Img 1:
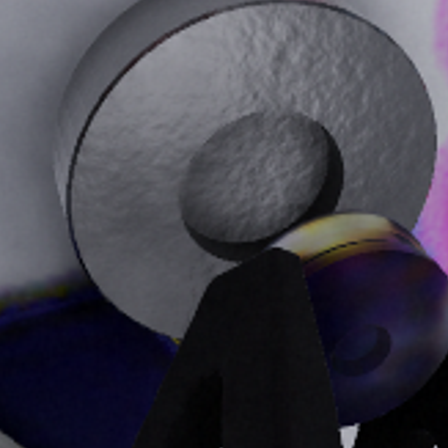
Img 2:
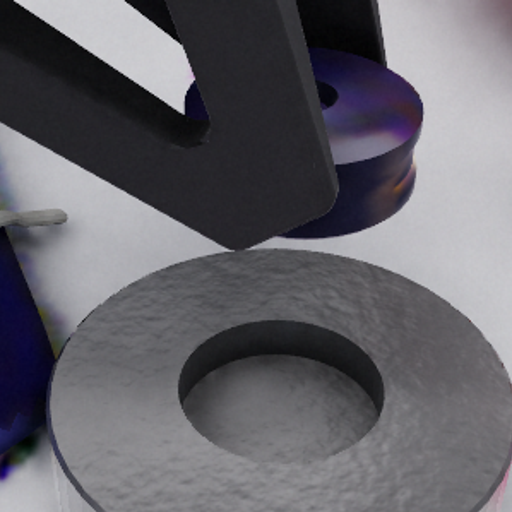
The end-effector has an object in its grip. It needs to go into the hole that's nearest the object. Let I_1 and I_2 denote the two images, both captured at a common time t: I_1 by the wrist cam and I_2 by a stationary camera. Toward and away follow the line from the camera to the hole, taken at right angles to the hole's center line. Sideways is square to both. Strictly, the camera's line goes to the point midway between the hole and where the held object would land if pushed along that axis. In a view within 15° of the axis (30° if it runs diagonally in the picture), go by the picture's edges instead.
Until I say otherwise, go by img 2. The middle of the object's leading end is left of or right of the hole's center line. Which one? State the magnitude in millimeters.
1.0 mm right

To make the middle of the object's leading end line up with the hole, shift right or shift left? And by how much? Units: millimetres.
1.0 mm left

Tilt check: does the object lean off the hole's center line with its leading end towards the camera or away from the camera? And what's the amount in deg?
1° towards

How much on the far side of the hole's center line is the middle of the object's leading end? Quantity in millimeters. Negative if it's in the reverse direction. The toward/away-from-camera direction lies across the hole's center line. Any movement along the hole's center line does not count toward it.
2.5

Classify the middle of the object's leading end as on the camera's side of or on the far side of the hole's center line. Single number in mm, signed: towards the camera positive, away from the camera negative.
-2.5
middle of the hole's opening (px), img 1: [264, 190]
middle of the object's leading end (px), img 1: [329, 298]
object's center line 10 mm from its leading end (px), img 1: [357, 344]
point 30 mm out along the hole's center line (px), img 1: [334, 295]
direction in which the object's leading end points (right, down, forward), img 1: [-0.26, -0.47, 0.84]
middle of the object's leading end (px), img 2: [299, 178]
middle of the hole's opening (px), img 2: [281, 387]
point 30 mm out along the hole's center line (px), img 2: [289, 207]
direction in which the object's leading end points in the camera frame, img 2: [-0.01, 0.78, 0.62]
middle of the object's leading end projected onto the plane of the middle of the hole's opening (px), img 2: [288, 375]
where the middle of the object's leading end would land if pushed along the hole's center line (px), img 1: [252, 182]

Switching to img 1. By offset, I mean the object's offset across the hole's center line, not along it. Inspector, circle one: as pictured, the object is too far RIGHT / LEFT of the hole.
Left

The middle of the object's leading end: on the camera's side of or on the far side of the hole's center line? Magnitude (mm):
2.5 mm to the camera's side

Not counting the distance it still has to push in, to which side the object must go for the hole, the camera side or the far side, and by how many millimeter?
To the far side, 2.5 mm.
